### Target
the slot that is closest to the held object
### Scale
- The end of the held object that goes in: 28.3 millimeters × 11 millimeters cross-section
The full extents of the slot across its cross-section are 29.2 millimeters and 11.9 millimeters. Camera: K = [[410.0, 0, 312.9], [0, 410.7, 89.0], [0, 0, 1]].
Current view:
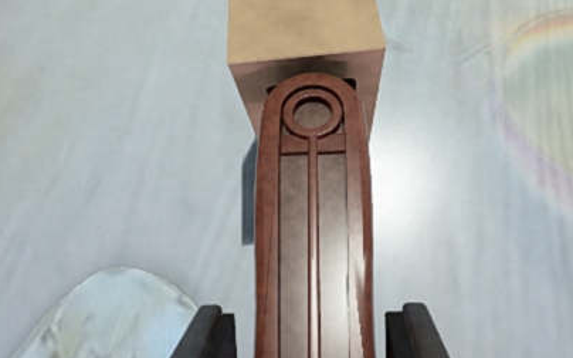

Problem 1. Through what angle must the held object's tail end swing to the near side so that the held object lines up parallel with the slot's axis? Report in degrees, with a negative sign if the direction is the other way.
-8
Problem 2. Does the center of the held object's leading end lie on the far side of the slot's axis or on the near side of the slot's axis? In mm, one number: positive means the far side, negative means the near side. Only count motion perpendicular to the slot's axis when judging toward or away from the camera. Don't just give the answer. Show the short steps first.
Leading end at (312, 81), slot at (312, 91)
Gap along the axis ≈ 4.6 mm
Pushed straight in, it lands at (311, 68)
Its miss has a component of 23.0 px to the near side
Scale that way ≈ 1.7 px/mm
Offset = 23.0 / 1.7 = 13.5 mm
Answer: -13.5
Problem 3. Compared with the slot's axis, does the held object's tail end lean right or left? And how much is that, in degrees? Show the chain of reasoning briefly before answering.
Leading end at (312, 81)
50 mm back along its center line: (313, 256)
If it were straight, that would be at (331, 262)
The difference has a component of 16.8 px left
At about 4.42 px/mm, that's 16.8 / 4.42 = 3.8 mm
Its tail end leans asin(3.8 / 50) = 4° that way, so its leading end points right
Answer: 4° left
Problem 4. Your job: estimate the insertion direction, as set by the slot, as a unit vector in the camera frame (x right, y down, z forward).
[-0.09, -0.85, 0.52]
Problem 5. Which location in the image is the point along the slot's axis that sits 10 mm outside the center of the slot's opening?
(314, 118)
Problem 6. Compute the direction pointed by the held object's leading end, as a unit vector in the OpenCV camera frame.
[-0.01, -0.78, 0.62]
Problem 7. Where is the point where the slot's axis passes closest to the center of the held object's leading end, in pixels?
(313, 103)
